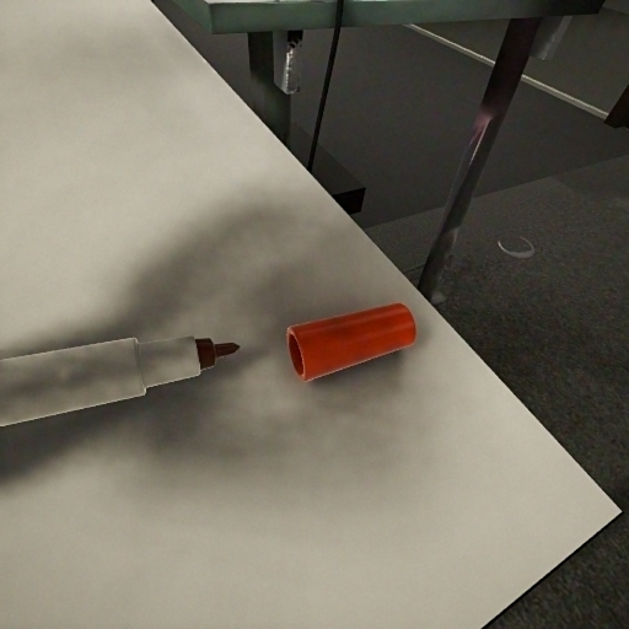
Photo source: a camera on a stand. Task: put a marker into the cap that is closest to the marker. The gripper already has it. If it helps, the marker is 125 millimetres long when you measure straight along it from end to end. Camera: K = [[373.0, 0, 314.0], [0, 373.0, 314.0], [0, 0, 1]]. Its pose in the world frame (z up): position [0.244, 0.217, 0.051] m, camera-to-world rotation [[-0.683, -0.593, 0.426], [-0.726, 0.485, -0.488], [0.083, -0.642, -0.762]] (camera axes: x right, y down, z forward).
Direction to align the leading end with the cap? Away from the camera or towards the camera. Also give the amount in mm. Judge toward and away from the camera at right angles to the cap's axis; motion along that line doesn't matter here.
2.3 mm towards
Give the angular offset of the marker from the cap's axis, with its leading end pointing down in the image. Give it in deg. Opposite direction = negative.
4
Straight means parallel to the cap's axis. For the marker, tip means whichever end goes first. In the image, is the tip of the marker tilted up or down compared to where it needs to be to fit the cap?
down
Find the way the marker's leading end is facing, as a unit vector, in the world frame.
[-0.38, -0.92, -0.09]
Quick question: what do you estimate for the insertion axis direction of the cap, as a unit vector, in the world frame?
[-0.37, -0.93, 0.00]
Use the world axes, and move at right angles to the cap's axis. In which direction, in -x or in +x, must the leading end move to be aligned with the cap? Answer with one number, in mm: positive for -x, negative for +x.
6.1
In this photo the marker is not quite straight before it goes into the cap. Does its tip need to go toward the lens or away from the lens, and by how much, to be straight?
Toward the lens, 4°
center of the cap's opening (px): (295, 354)
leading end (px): (241, 346)
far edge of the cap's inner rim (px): (291, 355)
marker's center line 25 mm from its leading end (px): (145, 364)
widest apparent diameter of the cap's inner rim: 42 px
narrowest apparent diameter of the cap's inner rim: 9 px
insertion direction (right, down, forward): [0.93, -0.23, 0.29]
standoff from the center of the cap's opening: 14.1 mm
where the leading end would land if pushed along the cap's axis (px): (288, 333)
